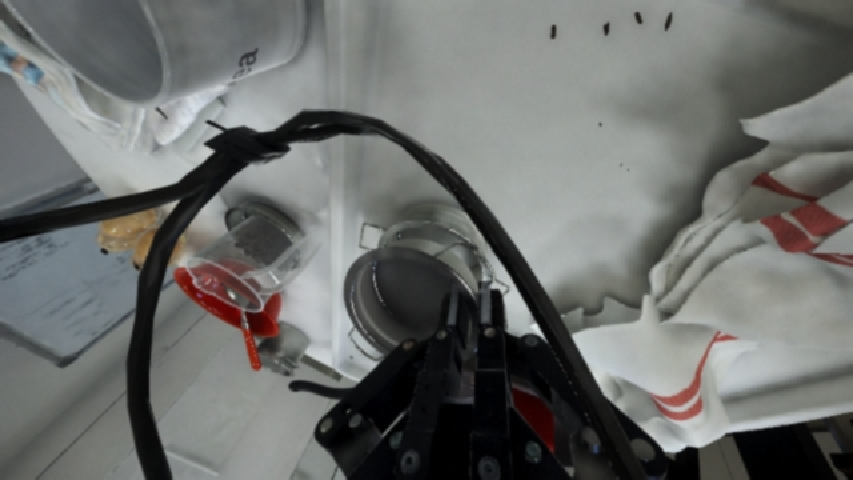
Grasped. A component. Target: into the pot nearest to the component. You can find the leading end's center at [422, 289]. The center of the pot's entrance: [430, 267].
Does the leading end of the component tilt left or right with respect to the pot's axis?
Right
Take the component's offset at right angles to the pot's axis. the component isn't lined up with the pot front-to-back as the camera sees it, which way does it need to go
back, away from the camera
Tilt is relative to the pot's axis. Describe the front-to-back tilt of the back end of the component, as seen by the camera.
Leaning toward the camera
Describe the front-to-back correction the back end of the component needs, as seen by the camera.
Leaning away from the camera
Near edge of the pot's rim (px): [444, 233]
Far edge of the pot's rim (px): [420, 294]
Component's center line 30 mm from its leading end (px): [407, 314]
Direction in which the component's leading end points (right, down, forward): [0.32, -0.41, 0.86]
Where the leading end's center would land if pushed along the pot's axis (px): [433, 261]
